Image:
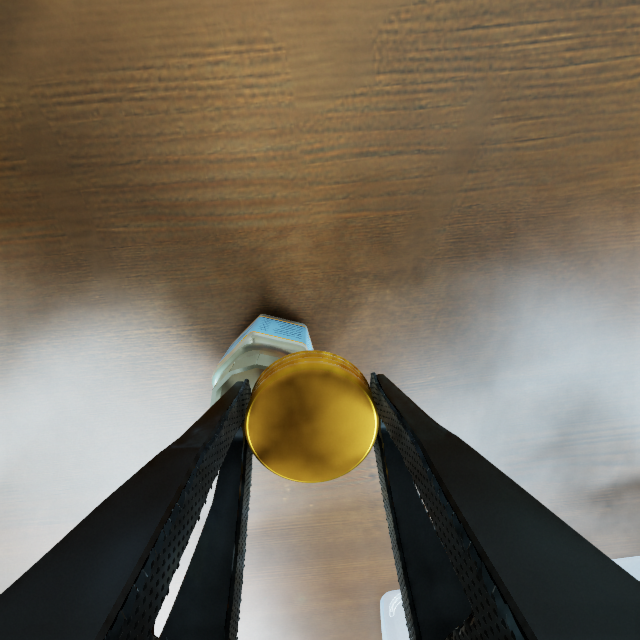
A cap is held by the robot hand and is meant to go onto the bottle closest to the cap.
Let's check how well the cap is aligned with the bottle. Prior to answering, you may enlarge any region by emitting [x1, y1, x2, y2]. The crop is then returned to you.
[160, 270, 470, 580]
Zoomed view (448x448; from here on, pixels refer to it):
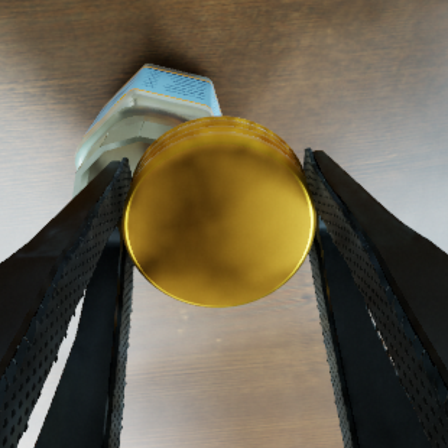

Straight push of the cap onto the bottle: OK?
Not yet. Tilt the cap's rear end 4.4° away from the viewer, pivoting on its leading end. Move the cap 17 mm to the left and 6 mm away from the viewer. Then push it straight on.
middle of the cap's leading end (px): (219, 198)
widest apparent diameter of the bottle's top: 145 px
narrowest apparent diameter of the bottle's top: 122 px
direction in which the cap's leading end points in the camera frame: [-0.04, -0.23, 0.97]
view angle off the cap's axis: 30.8°
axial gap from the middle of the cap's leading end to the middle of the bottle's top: 4 mm
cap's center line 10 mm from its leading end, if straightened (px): (219, 227)
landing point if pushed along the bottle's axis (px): (219, 188)
